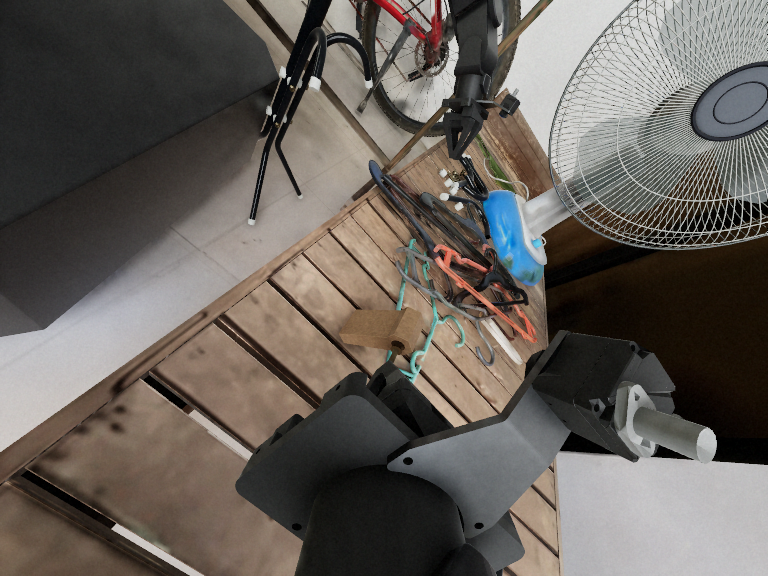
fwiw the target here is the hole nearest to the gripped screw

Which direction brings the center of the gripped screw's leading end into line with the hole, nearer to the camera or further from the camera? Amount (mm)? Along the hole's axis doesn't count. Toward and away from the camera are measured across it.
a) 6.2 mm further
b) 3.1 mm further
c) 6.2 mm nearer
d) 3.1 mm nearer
d

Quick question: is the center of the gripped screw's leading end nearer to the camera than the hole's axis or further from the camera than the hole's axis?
further

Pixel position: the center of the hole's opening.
(398, 345)

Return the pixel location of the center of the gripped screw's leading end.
(397, 347)

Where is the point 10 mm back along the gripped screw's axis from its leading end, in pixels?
(393, 356)

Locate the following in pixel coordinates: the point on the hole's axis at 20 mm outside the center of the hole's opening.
(388, 365)
